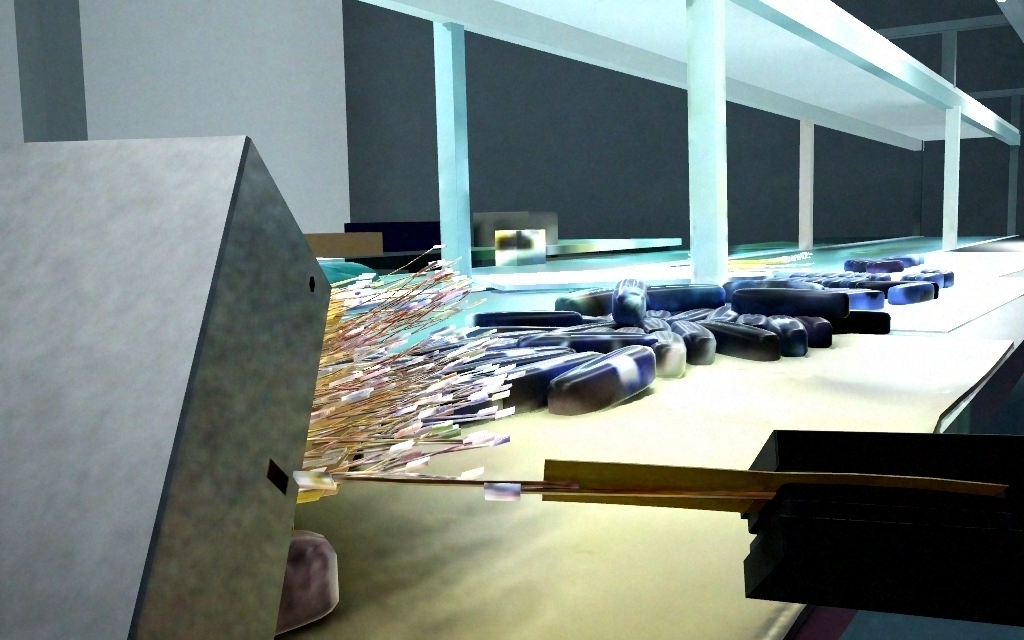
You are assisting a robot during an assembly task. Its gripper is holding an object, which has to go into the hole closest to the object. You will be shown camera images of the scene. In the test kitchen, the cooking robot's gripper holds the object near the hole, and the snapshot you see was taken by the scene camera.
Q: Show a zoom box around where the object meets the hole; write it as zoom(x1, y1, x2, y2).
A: zoom(210, 370, 480, 640)
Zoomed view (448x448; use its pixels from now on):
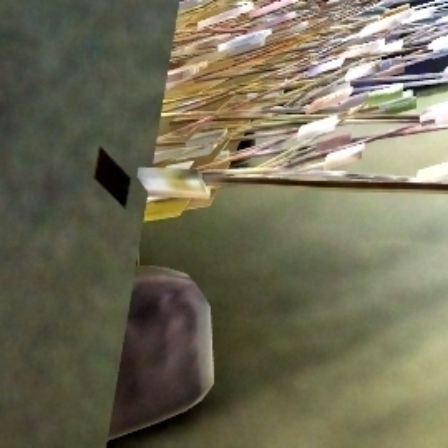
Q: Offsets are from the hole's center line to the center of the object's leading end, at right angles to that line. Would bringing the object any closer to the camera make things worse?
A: No
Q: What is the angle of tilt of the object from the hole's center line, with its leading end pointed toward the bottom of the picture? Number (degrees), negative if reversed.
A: -1
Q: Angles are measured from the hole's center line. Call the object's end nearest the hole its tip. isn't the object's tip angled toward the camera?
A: yes
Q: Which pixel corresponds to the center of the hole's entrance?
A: (113, 177)
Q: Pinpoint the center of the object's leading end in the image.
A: (144, 182)
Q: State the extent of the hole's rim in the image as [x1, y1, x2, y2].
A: [95, 147, 129, 207]
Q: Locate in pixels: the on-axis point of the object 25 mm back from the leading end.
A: (384, 191)
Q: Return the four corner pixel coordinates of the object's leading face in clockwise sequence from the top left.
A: (137, 166), (152, 187), (151, 196), (135, 176)
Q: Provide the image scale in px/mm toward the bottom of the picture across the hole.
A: 9.9
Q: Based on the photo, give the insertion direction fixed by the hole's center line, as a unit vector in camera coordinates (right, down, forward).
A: [-0.99, 0.01, 0.12]
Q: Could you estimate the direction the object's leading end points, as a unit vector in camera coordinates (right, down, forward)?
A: [-1.00, -0.03, 0.05]
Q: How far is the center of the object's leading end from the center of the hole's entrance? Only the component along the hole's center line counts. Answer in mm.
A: 2.7 mm
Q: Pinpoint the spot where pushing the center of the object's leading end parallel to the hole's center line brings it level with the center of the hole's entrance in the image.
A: (119, 181)
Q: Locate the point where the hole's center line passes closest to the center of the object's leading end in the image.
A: (138, 178)
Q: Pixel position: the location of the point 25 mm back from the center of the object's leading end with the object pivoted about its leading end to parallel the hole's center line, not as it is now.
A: (381, 185)
